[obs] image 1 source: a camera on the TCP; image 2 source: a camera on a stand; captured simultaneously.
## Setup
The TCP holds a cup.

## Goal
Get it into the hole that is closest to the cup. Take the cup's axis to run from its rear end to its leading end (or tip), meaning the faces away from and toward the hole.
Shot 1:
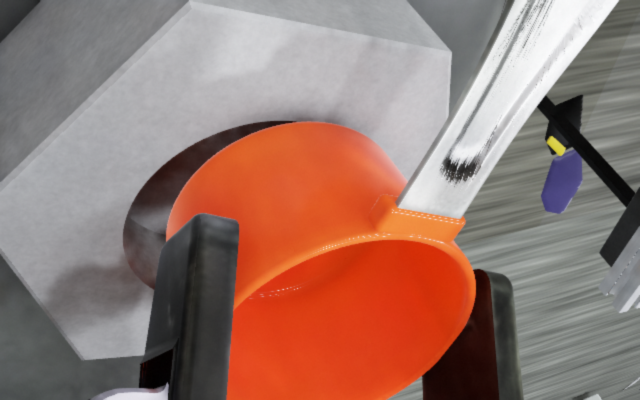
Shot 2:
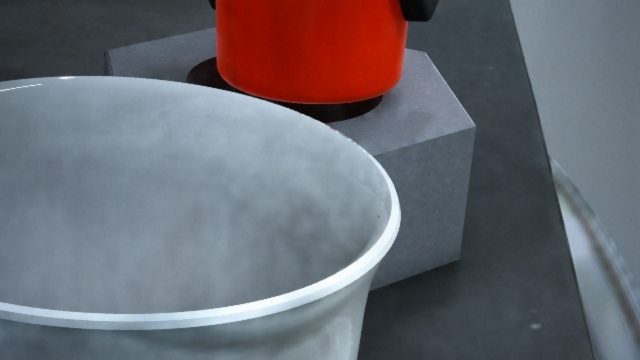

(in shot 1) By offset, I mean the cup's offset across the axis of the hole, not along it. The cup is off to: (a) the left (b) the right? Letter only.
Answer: b

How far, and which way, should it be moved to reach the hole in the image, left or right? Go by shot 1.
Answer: 7 mm left

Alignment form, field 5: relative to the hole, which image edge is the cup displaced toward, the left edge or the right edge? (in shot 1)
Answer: Right edge

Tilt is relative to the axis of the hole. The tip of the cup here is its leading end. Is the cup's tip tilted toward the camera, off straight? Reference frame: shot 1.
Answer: No.
